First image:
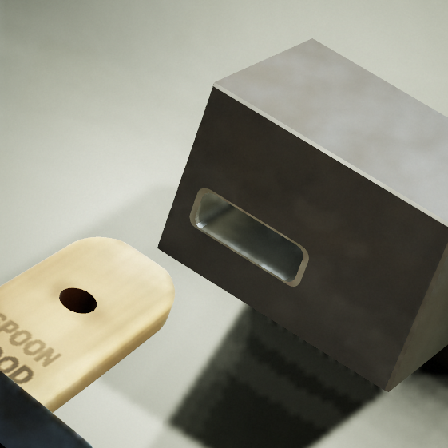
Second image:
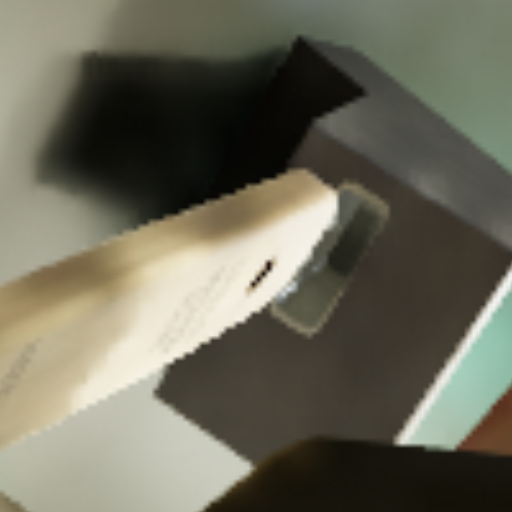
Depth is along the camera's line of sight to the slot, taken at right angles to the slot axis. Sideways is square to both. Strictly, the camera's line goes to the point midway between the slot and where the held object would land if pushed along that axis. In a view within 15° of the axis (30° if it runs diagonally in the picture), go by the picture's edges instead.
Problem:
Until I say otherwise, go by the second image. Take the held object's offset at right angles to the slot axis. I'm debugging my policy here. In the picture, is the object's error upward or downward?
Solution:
Upward
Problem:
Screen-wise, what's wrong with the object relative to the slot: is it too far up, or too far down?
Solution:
It's too far up on the screen.
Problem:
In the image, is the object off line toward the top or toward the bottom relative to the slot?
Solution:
Toward the top
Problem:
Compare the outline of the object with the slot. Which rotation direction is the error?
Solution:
Clockwise
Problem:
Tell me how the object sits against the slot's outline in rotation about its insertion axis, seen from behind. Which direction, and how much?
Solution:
Clockwise, 3 degrees
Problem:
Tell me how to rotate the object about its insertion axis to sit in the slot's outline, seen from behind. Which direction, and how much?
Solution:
Counterclockwise, 3 degrees
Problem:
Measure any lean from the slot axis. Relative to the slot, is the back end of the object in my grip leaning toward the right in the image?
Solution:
No
